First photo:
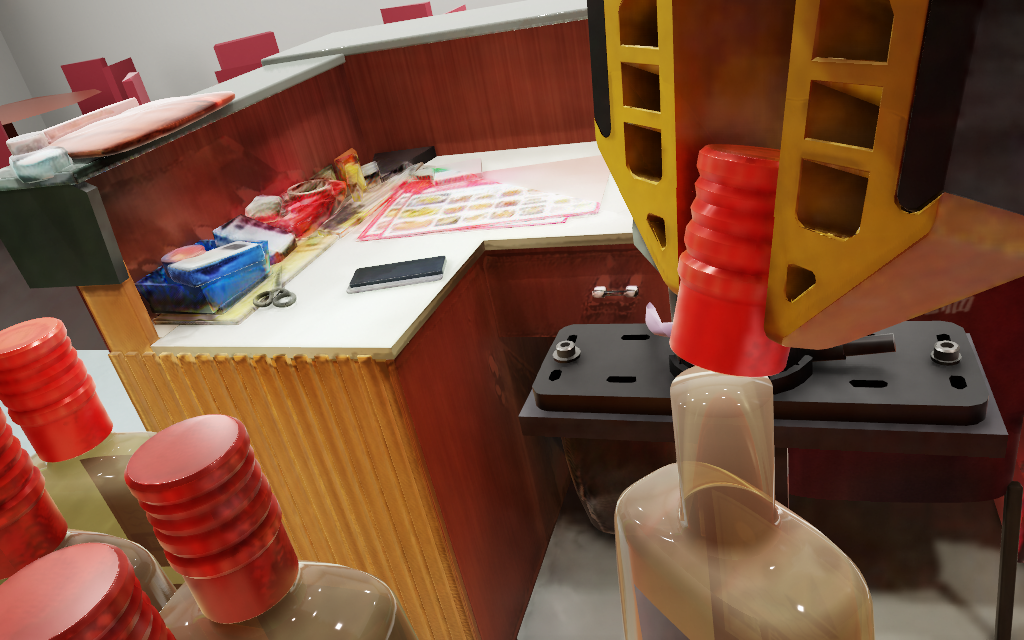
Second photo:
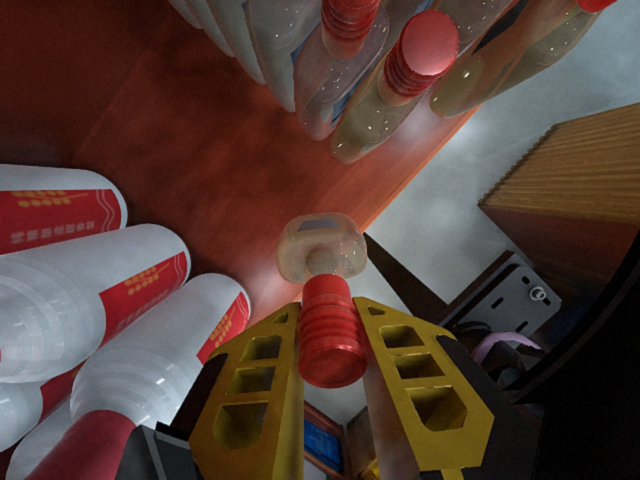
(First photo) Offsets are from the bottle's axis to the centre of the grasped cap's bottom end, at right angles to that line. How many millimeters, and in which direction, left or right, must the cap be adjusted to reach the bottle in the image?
1.3 mm, left
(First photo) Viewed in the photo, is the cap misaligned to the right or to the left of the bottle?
Right
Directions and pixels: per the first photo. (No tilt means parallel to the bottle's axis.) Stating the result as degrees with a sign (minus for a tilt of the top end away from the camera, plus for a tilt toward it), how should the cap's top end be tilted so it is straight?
+12°
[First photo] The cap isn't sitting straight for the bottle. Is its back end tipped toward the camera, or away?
Away
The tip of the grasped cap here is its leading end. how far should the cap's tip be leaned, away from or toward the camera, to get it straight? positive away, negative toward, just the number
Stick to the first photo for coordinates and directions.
+12°
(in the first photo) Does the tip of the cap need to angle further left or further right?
Further right
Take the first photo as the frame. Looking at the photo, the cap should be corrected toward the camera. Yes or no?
Yes
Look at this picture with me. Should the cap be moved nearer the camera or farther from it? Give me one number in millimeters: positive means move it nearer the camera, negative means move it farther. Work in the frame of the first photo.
+1.3 mm
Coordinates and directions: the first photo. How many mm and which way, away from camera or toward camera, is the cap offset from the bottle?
1.3 mm away from the camera.
